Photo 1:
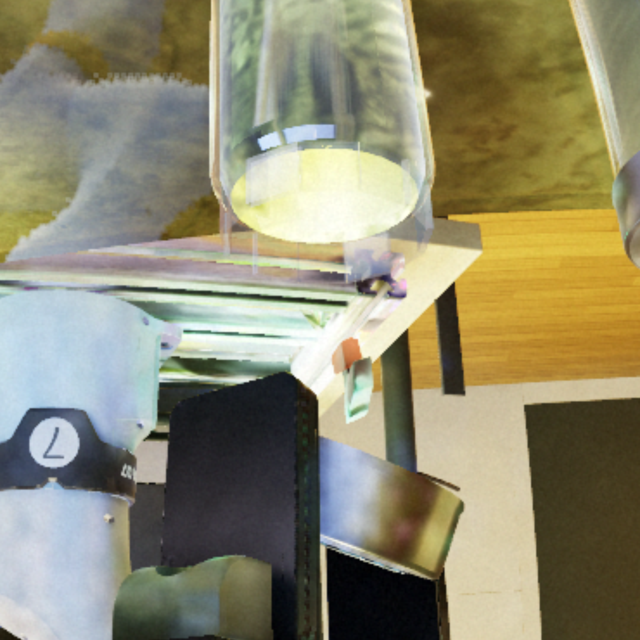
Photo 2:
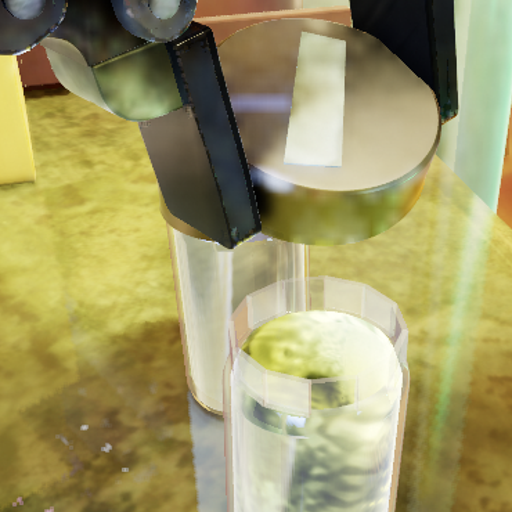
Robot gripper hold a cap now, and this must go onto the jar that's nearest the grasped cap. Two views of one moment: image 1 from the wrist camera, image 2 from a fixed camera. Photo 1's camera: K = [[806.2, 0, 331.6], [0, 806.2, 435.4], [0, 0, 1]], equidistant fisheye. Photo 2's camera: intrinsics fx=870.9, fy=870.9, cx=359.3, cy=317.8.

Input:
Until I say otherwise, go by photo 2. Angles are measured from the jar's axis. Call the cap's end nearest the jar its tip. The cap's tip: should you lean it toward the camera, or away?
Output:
toward
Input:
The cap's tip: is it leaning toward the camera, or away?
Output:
away
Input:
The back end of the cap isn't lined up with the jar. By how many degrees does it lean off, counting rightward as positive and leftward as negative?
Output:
+8.9°
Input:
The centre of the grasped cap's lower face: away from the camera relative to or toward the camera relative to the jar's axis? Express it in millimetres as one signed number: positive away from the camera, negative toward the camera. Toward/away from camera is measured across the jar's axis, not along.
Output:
-0.3
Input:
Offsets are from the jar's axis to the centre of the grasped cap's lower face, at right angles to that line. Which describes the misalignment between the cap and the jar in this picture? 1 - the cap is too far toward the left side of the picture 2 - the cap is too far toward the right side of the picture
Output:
1
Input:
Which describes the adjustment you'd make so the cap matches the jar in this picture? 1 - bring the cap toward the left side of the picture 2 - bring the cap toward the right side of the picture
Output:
2
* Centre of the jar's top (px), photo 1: (326, 241)
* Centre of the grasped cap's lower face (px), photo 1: (334, 461)
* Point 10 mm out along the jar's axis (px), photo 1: (327, 290)
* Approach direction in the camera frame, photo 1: [-0.04, -0.97, 0.24]
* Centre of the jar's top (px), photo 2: (317, 325)
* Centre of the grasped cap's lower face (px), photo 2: (309, 151)
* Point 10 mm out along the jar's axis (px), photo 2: (317, 287)
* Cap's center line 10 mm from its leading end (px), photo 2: (317, 112)
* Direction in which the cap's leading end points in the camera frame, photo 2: [-0.20, 0.54, 0.82]
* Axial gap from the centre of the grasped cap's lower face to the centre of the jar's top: 41.6 mm
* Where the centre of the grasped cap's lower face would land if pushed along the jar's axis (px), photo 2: (309, 326)
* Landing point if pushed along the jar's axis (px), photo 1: (326, 236)
